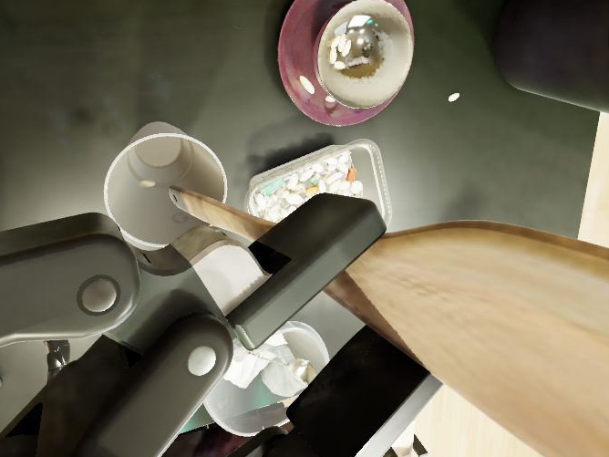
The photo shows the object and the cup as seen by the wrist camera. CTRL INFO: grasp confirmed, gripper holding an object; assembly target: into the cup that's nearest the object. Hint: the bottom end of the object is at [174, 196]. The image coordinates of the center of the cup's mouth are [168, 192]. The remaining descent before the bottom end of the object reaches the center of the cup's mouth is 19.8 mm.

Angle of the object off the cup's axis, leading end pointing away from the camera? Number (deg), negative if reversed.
12

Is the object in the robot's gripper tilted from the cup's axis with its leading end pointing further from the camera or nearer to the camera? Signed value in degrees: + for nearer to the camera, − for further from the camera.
-12

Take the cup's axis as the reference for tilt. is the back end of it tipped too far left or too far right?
right

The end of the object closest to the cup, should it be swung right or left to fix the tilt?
It should be swung right.

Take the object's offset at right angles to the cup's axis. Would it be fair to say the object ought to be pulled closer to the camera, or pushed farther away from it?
pushed
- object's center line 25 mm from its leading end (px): [182, 200]
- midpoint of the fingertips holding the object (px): [388, 272]
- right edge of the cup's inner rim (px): [224, 179]
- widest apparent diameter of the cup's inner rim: 119 px
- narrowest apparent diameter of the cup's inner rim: 108 px
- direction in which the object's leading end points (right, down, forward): [-0.39, -0.03, 0.92]
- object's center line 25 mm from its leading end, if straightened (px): [177, 208]
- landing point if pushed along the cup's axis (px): [172, 187]
